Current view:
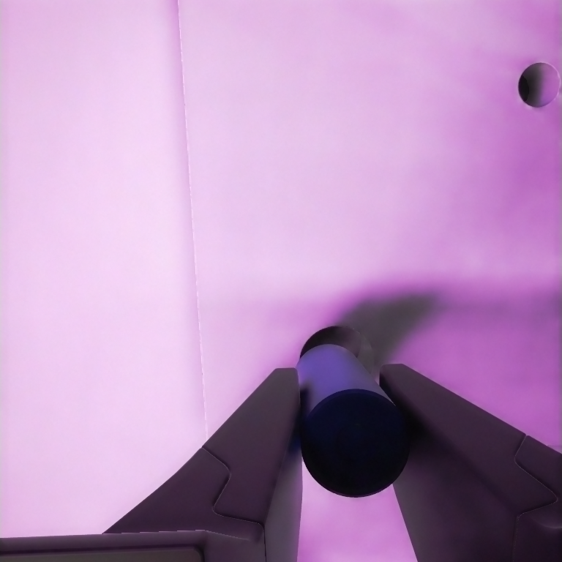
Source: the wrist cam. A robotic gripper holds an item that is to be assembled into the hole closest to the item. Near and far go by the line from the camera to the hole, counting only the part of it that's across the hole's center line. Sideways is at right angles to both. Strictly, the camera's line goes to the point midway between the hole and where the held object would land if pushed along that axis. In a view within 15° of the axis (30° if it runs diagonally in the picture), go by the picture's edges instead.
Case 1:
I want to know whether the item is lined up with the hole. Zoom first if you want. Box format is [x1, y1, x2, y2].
[170, 252, 480, 562]
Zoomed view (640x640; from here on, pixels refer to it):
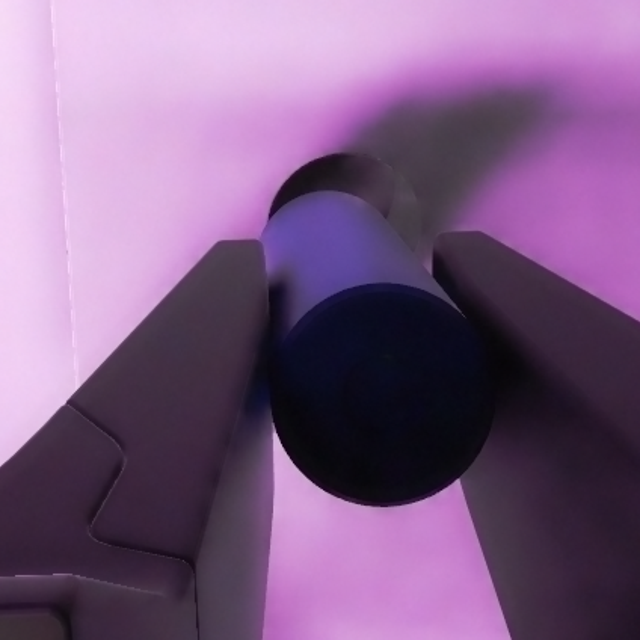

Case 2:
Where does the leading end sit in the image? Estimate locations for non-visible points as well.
(327, 262)

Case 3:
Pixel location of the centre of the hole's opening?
(344, 227)

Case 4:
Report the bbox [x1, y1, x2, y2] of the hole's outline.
[268, 154, 419, 299]

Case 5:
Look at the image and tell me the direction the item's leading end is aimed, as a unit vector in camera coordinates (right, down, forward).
[0.00, -0.03, 1.00]

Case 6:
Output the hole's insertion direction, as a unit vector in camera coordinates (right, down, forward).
[-0.07, -0.21, 0.98]

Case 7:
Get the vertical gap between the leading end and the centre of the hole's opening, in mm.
2.8

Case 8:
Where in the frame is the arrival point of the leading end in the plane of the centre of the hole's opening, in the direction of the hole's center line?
(323, 252)

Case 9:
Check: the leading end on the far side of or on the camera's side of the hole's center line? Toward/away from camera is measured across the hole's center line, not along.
far side

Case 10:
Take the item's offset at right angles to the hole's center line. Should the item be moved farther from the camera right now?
No

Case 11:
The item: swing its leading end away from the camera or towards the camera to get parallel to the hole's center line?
towards

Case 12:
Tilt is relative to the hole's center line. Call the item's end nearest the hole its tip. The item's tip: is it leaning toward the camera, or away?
away

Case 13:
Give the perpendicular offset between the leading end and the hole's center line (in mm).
3.7
